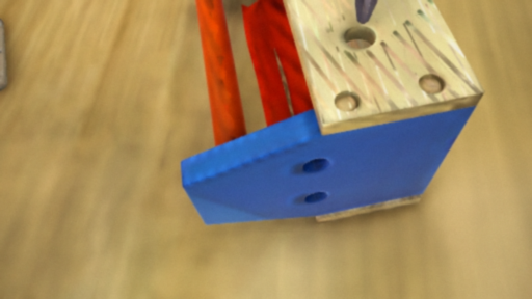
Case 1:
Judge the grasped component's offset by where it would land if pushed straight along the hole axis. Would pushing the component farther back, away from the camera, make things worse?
Yes
